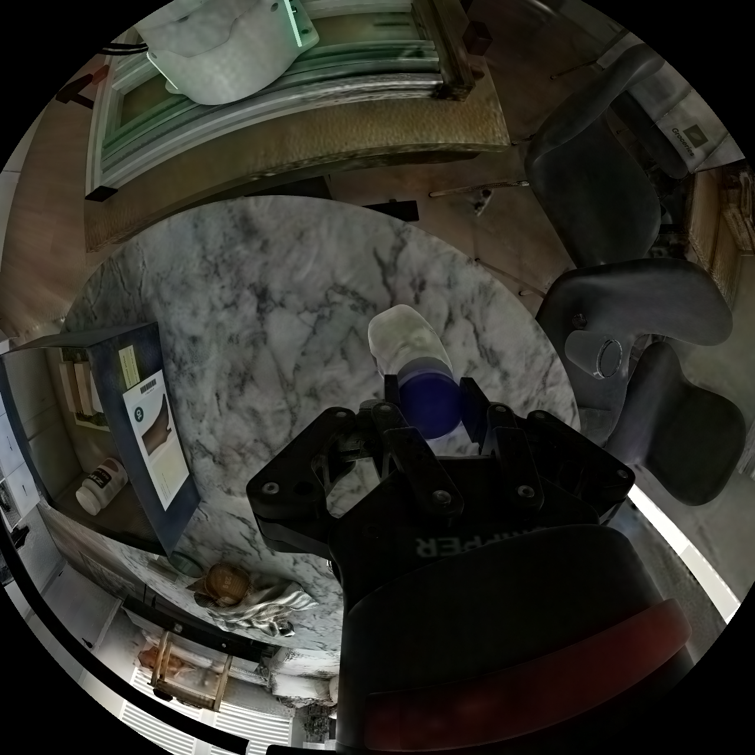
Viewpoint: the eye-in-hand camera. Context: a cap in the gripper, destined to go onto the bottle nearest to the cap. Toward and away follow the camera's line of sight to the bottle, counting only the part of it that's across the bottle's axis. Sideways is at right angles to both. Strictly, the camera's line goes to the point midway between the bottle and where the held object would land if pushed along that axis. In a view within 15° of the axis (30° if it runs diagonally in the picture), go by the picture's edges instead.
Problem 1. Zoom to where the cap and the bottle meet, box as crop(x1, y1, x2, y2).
crop(350, 320, 490, 460)
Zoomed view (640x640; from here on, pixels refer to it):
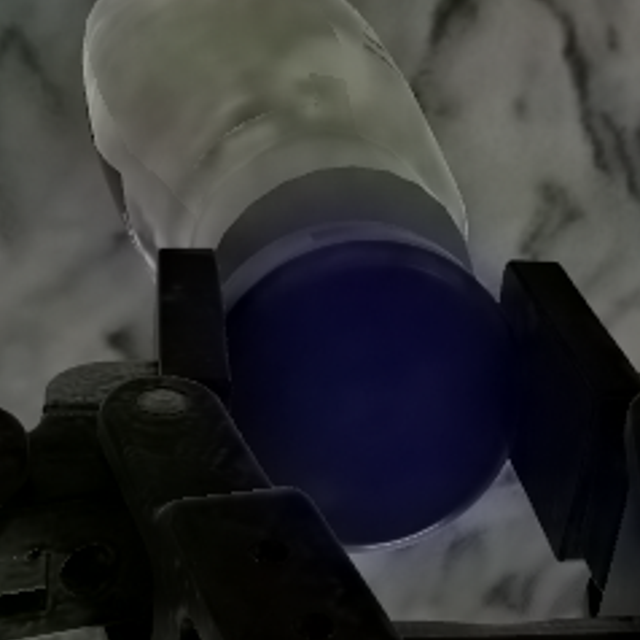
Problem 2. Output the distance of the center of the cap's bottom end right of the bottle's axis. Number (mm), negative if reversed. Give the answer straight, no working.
-3.5
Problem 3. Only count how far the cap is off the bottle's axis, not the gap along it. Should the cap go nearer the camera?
Yes
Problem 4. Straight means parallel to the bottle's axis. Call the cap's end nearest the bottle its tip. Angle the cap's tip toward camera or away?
toward
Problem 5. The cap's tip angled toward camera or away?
away
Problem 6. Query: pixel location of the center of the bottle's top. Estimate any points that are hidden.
(341, 299)
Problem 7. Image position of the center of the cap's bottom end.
(346, 367)
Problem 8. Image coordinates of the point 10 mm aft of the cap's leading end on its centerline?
(358, 390)
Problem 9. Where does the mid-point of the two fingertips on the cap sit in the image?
(352, 319)
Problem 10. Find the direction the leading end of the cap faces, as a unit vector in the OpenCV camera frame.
[0.01, -0.20, 0.98]
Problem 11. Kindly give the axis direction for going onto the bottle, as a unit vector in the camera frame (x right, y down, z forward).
[-0.05, -0.34, 0.94]
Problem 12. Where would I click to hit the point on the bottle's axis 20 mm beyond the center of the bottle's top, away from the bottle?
(374, 360)
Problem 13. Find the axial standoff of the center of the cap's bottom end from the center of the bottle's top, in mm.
4.5
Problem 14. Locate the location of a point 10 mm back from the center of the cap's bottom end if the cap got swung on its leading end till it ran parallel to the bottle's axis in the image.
(362, 400)
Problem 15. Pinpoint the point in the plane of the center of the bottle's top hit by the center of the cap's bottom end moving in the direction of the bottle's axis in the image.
(339, 353)
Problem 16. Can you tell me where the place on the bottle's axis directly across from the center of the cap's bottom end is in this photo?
(347, 311)
